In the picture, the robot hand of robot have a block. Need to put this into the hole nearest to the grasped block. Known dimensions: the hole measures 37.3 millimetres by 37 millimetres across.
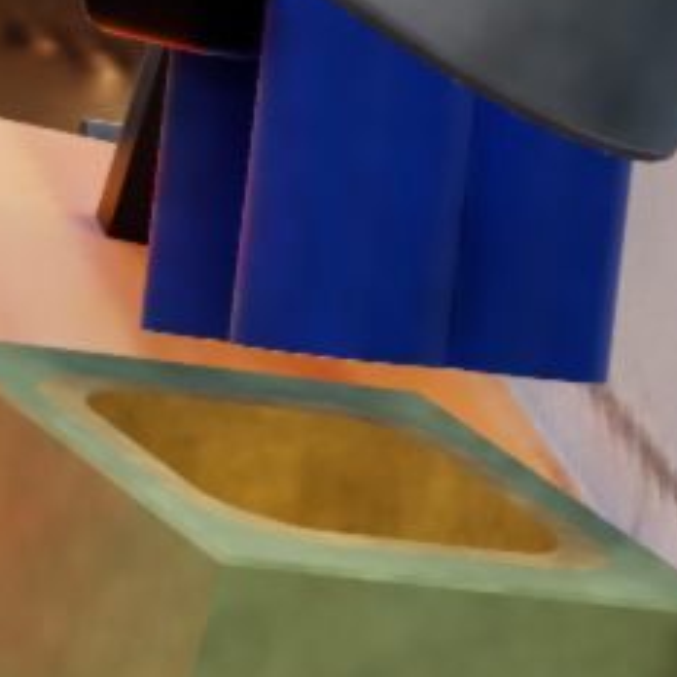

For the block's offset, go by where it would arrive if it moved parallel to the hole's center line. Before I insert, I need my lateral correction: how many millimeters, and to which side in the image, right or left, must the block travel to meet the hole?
1.6 mm, left
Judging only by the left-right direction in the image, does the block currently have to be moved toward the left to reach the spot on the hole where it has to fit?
Yes
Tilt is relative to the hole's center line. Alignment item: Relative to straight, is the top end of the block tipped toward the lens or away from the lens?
The top end is tipped 11° away from the lens.
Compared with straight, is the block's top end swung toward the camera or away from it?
The top end is swung away from the camera.
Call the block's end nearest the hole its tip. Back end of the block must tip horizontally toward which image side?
Right
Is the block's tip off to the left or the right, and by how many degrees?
The right, 9°
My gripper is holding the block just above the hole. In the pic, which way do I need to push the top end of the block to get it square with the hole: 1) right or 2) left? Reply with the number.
1
